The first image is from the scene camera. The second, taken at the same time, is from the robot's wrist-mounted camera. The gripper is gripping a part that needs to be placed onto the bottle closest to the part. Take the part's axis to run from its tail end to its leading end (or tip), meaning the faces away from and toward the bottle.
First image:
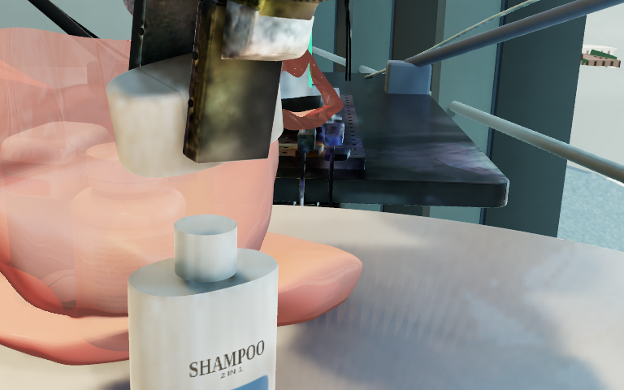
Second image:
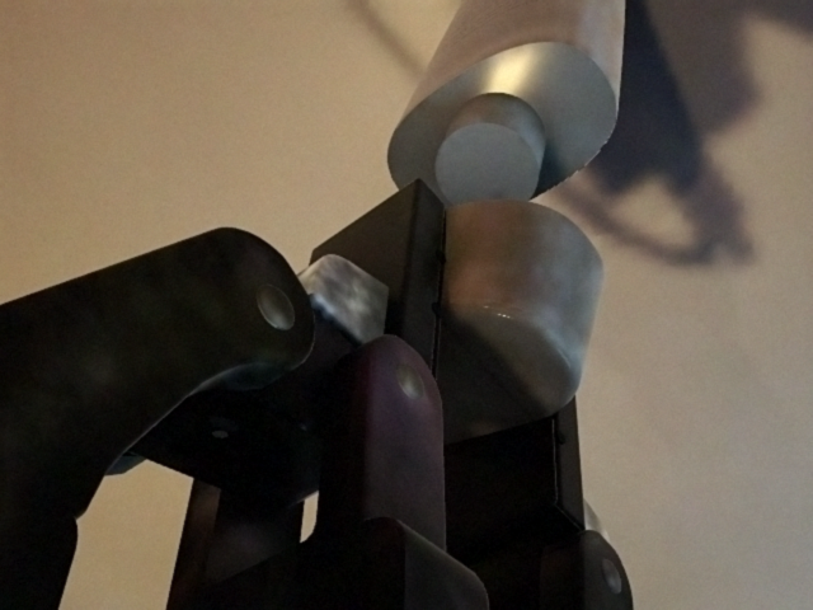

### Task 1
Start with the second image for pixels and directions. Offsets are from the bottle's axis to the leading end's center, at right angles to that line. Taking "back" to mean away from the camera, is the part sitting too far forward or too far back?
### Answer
too far back
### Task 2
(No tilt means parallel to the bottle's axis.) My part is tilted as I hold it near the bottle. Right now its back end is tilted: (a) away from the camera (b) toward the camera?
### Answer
a
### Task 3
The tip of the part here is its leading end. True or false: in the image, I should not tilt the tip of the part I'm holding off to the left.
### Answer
False
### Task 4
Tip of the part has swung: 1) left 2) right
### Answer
2
